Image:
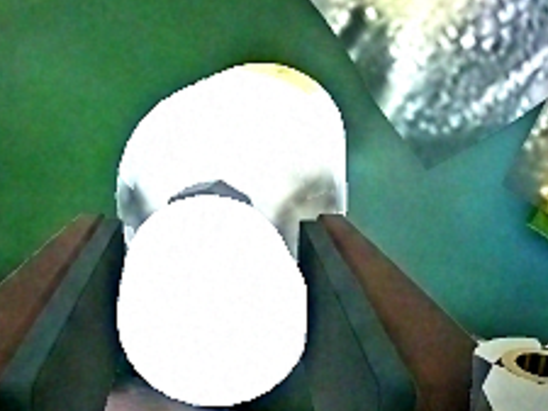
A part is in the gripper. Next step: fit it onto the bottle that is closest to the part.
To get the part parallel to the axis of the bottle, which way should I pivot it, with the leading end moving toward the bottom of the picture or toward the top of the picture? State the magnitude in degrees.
0 degrees

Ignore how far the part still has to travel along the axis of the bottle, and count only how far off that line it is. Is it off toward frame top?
Yes

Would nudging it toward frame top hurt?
Yes

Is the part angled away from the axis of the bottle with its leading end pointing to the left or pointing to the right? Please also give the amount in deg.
14 degrees left
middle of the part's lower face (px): [207, 278]
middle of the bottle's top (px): [199, 236]
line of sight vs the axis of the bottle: 20 degrees
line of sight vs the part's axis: 17 degrees
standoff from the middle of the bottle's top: 53 mm
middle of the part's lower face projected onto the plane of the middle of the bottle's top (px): [260, 215]
